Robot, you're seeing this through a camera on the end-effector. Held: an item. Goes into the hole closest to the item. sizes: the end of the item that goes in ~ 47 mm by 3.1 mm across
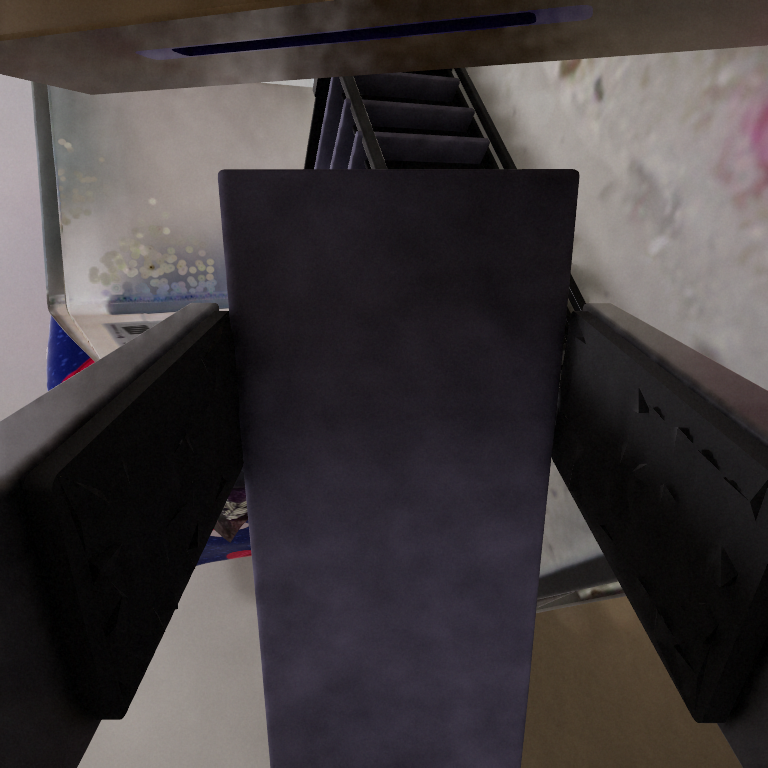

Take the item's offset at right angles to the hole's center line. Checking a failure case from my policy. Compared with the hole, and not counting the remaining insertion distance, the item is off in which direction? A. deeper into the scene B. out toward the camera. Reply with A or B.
B
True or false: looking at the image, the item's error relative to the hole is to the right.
True
